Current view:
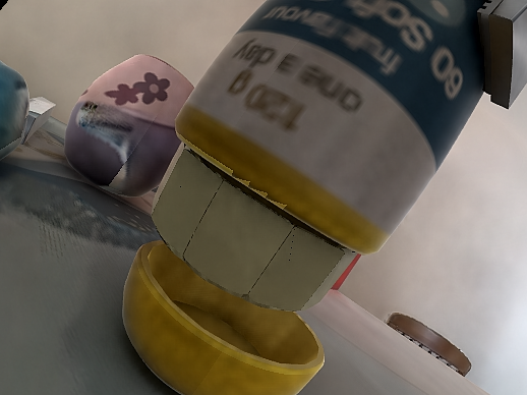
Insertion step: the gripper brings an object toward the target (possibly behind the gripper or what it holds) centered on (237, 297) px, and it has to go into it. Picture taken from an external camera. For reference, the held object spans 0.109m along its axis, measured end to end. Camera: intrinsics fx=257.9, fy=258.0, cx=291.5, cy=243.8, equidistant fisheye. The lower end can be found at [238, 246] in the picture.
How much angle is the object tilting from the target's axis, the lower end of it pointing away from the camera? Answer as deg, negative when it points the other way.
12.4
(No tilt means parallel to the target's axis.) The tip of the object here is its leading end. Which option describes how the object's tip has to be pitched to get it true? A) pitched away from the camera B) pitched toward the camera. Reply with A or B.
B
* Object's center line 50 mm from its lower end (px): [339, 96]
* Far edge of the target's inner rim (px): [246, 276]
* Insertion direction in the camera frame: [-0.55, 0.84, 0.04]
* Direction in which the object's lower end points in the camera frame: [-0.56, 0.79, 0.25]
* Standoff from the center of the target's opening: 12.6 mm
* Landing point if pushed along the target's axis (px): [216, 282]
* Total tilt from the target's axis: 12.4°
